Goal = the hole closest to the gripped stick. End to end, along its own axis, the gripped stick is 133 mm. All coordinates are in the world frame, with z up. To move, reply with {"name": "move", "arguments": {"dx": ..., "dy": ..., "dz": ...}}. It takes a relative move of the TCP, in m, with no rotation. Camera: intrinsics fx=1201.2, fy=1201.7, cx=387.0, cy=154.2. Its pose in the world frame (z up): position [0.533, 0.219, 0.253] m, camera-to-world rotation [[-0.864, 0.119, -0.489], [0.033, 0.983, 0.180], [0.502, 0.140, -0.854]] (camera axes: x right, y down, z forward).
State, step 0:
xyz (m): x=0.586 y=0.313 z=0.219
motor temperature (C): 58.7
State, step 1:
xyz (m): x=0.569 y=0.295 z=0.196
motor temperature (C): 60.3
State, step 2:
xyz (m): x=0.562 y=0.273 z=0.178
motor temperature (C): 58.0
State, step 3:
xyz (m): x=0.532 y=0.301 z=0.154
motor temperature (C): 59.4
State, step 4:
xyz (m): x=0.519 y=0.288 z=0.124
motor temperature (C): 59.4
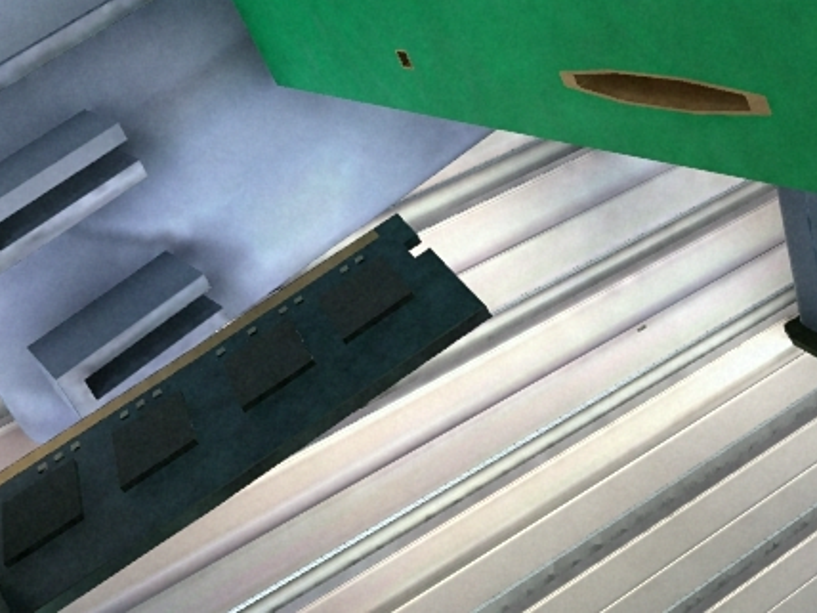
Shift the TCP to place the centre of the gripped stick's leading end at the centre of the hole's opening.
{"name": "move", "arguments": {"dx": -0.035, "dy": -0.016, "dz": -0.002}}

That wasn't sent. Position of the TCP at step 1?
x=0.569 y=0.295 z=0.196
